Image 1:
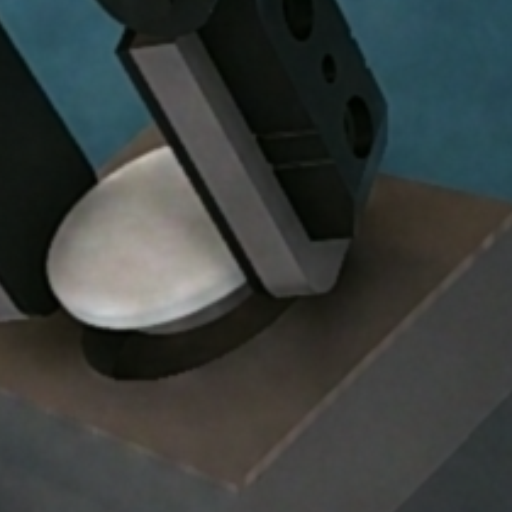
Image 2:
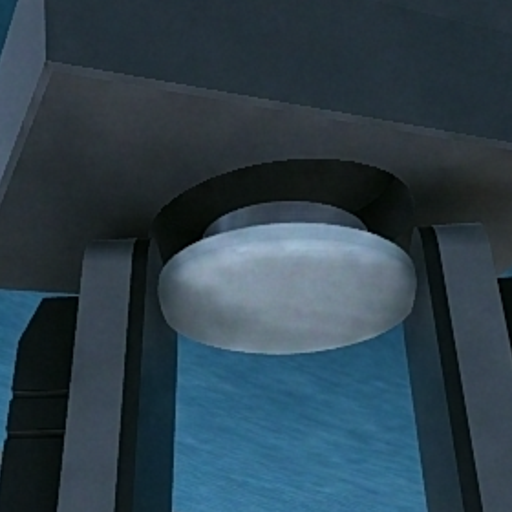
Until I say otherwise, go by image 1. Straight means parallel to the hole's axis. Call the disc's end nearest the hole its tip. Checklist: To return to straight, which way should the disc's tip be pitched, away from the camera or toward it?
The tip should be pitched 4° toward the camera.
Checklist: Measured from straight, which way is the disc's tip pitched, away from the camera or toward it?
The tip is pitched 4° away from the camera.
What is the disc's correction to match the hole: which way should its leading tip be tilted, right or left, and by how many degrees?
Right, 3 degrees
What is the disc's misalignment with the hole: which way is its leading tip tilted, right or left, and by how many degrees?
Left, 3 degrees
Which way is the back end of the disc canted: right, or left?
It's canted right.
